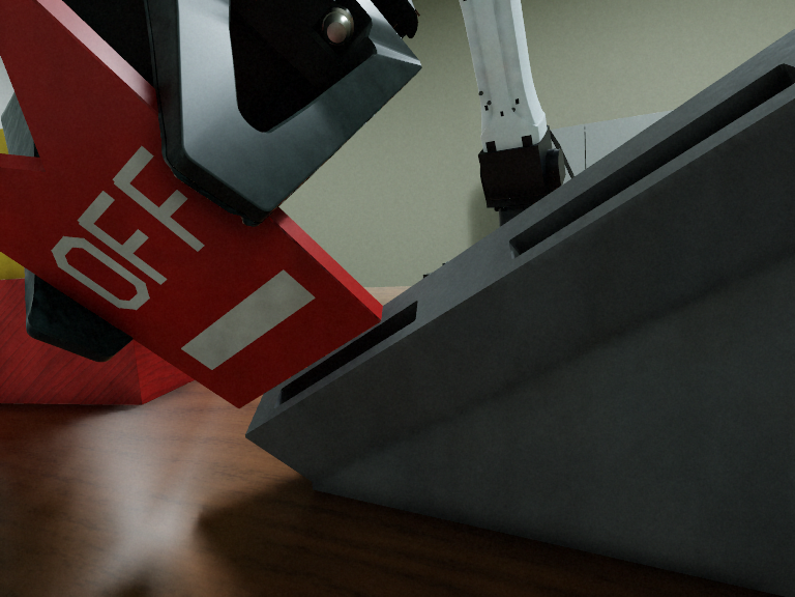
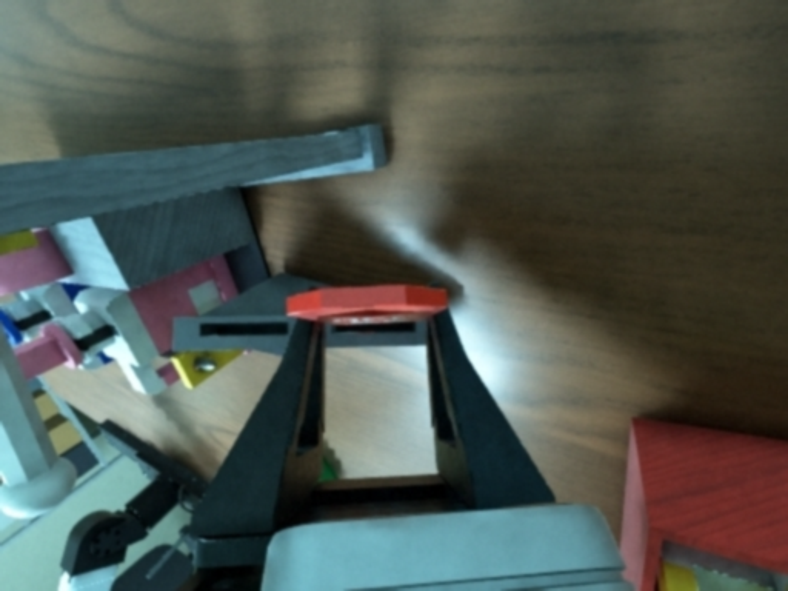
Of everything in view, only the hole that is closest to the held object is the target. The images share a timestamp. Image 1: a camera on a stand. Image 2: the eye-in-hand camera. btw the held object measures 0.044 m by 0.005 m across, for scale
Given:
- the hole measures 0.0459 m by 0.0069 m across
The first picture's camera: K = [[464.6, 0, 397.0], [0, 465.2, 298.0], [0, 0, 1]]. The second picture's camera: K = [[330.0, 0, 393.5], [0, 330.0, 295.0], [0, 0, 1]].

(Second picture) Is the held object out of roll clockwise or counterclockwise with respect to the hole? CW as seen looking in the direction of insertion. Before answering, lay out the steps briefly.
Across its leading end, its midline runs from [336, 320] to [420, 316]
Matched to the hole, that would run from [336, 318] to [420, 317]
So it's rolled about 2° counterclockwise
Answer: Counterclockwise
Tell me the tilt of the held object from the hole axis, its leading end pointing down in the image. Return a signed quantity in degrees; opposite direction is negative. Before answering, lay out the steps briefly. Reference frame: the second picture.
Leading end at [378, 318]
50 mm back along its center line: [373, 310]
If it were straight, that would be at [379, 318]
The difference has a component of 7.2 px up in the image
At about 2.7 px/mm, that's 7.2 / 2.7 = 2.7 mm
Its tail end leans asin(2.7 / 50) = 3° that way, so its leading end points down in the image
Answer: +3
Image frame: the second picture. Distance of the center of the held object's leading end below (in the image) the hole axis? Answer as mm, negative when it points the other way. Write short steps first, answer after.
Leading end at [378, 318], hole at [373, 326]
Gap along the axis ≈ 6.4 mm
Pushed straight in, it lands at [378, 318]
Its miss has a component of 8.7 px up in the image
Scale that way ≈ 1.86 px/mm
Offset = 8.7 / 1.86 = 4.7 mm
Answer: -4.7
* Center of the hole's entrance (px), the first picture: [340, 358]
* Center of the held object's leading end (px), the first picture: [306, 361]
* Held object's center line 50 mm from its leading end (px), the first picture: [90, 192]
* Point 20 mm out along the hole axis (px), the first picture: [272, 302]
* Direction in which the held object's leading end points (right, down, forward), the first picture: [0.64, 0.63, 0.45]
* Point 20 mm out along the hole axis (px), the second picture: [373, 327]
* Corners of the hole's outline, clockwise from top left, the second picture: [330, 321], [415, 319], [416, 332], [330, 334]
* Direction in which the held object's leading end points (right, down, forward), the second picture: [-0.01, 0.12, 0.99]
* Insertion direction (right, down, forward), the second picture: [-0.05, 0.07, 1.00]
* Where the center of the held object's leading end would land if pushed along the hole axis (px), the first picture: [327, 378]
